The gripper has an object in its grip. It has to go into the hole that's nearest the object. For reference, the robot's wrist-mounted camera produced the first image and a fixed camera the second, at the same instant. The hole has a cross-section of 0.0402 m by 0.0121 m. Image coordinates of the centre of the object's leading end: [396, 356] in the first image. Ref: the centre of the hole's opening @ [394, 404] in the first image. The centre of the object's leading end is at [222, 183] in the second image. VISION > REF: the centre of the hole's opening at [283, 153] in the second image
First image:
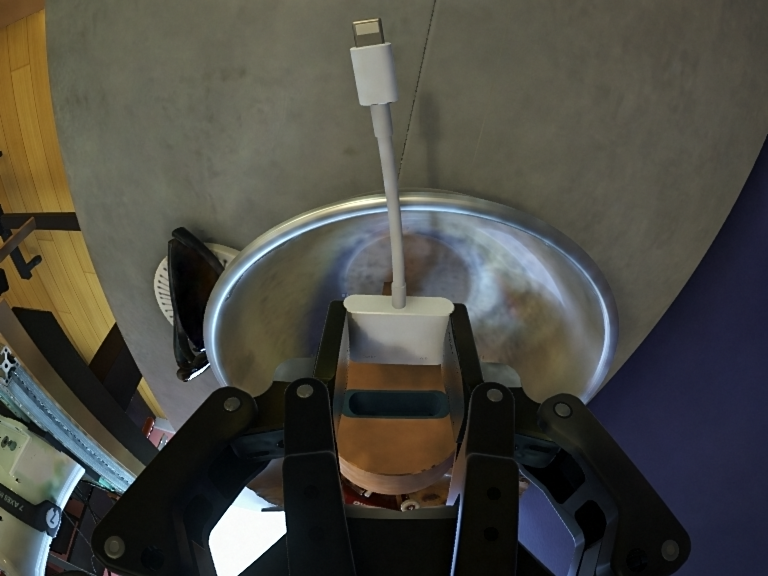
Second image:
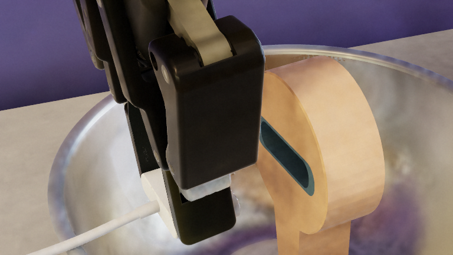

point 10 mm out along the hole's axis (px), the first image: [395, 391]
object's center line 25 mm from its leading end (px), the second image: [162, 201]
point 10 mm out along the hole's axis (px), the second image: [261, 160]
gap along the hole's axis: 27.4 mm
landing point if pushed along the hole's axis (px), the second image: [284, 163]
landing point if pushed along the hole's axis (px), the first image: [394, 394]

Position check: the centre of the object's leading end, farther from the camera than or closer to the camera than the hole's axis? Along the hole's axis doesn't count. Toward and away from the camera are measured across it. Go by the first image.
farther

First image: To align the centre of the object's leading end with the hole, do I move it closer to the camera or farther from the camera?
closer

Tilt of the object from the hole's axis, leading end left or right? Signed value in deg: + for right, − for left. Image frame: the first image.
-1

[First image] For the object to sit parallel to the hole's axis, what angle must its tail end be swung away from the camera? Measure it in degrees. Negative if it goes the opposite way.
1

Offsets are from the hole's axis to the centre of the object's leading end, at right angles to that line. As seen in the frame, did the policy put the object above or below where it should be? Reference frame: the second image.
Below

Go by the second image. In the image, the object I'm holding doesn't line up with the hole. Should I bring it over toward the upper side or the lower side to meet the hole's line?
upper
